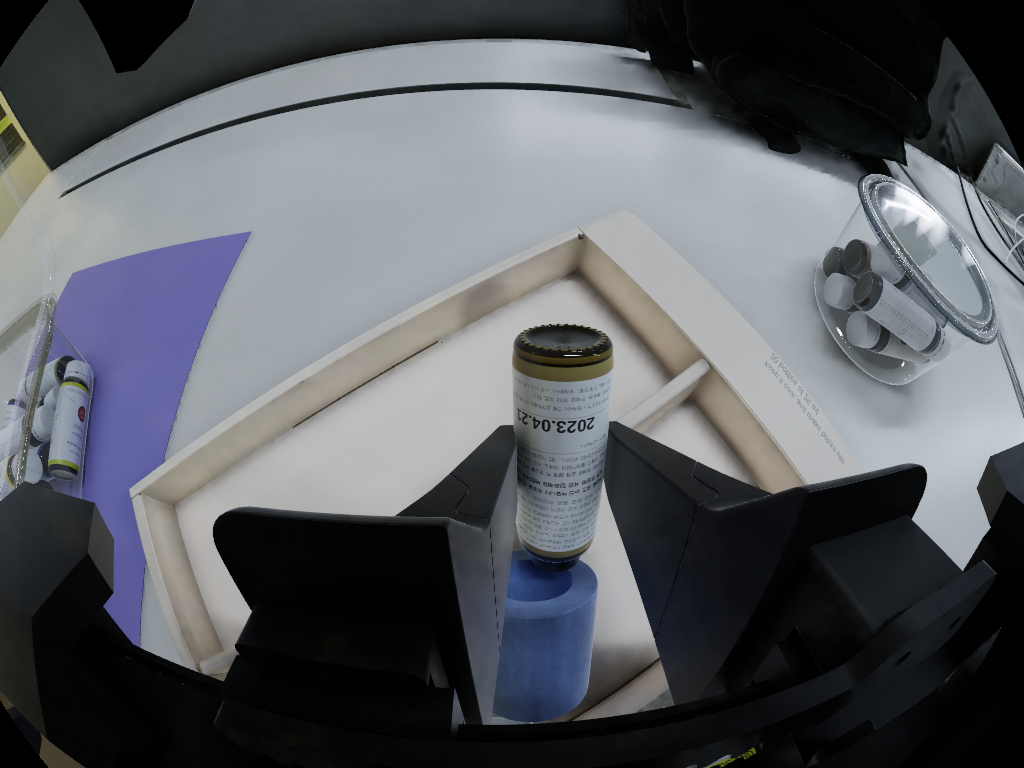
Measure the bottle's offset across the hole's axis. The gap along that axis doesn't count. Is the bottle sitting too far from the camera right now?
Yes
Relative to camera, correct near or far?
Near
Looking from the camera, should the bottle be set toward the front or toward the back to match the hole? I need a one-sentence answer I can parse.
It should be set toward the front.
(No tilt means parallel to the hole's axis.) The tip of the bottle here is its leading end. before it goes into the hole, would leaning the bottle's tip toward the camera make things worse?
no
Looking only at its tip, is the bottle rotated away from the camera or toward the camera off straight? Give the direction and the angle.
Away from the camera, 20°
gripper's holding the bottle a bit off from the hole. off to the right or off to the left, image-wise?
to the right
